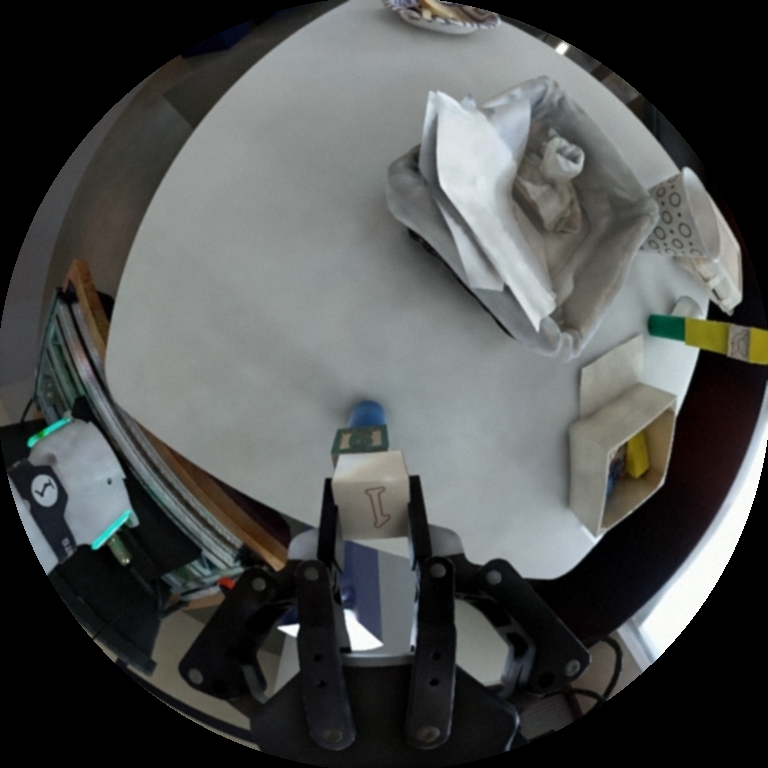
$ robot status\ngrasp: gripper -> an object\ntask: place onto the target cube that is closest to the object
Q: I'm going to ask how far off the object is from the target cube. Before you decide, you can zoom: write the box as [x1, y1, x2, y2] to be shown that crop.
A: [310, 400, 470, 560]
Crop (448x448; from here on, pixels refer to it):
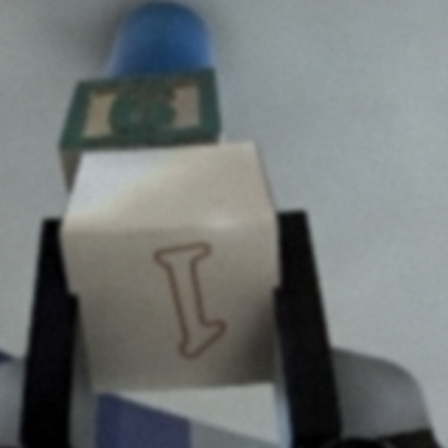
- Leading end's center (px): [176, 221]
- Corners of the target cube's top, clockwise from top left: [55, 148], [222, 132], [238, 268], [86, 281]
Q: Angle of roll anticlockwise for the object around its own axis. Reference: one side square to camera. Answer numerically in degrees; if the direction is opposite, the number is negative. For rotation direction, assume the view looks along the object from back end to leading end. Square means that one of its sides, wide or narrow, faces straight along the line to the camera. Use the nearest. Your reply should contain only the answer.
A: 6.7
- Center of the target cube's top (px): [150, 212]
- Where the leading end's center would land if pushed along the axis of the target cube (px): [176, 211]
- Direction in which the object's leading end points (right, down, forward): [-0.02, -0.13, 0.99]
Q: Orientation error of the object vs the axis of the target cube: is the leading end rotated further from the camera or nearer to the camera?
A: Further
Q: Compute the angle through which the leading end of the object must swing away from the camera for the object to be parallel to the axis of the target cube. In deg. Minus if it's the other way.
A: -6.1
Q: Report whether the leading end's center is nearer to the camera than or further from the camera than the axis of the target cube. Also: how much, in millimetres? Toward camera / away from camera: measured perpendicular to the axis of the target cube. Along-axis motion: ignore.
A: Nearer, 0.6 mm
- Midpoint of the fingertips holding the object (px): [179, 246]
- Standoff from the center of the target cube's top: 3.6 mm
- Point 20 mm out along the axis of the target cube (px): [145, 279]
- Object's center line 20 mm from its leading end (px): [174, 280]
